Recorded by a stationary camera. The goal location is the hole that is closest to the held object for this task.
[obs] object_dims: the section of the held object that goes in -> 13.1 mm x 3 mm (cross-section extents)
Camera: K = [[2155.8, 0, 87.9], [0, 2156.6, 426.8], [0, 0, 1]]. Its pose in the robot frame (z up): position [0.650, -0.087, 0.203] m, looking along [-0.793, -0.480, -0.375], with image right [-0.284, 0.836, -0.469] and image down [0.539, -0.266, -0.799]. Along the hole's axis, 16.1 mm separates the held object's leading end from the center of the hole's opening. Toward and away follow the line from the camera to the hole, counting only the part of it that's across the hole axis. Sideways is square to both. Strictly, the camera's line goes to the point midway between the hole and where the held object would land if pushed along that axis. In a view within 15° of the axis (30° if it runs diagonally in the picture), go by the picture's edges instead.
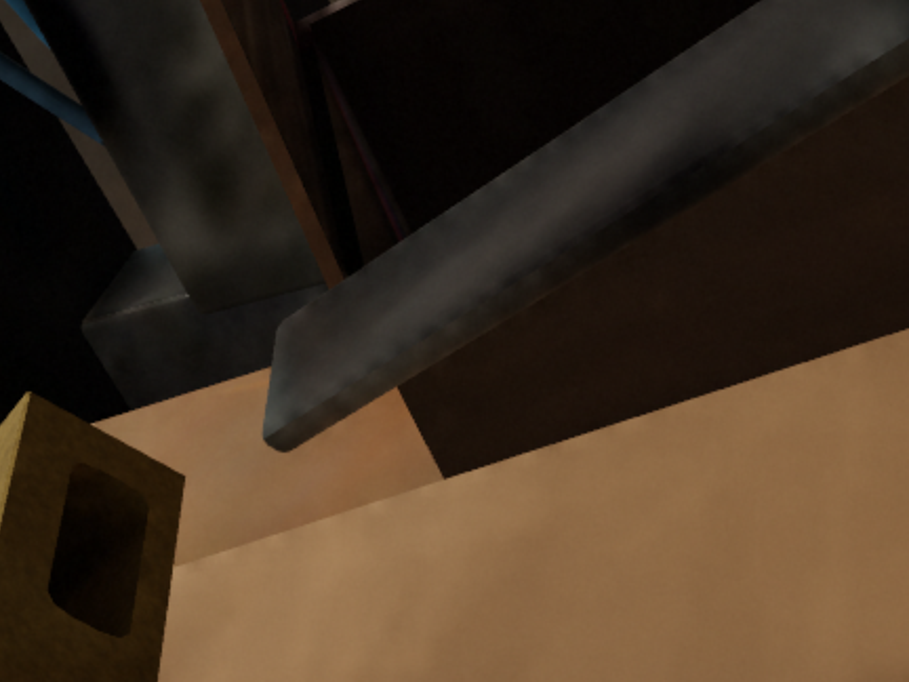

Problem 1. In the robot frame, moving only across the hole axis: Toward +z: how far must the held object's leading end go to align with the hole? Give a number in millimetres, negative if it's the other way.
+3.6

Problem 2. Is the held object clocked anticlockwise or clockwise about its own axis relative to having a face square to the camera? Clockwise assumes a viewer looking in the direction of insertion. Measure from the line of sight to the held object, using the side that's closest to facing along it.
Anticlockwise

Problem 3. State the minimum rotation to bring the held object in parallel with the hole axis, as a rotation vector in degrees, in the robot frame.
[11, -4, 7]

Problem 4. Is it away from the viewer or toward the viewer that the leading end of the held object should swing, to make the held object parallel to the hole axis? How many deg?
5.8 degrees toward

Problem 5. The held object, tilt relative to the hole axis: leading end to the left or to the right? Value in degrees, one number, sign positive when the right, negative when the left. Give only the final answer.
-11.9

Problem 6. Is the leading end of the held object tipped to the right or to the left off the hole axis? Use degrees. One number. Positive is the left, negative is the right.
+11.9

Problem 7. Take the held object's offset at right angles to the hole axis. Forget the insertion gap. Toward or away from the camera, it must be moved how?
Toward the camera

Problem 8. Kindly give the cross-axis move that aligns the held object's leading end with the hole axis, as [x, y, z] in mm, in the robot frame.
[9.8, -2.0, 3.6]

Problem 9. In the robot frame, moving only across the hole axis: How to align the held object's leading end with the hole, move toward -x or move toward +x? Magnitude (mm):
9.8 mm +x

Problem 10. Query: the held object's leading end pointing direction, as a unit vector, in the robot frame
[-0.14, -0.94, -0.30]

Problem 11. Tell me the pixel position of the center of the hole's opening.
(100, 547)

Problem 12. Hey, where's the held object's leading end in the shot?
(277, 390)

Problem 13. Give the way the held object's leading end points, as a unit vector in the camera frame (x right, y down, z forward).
[-0.61, 0.42, 0.67]

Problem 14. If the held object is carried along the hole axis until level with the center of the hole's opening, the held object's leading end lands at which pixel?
(171, 507)

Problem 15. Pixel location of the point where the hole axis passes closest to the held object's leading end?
(207, 426)
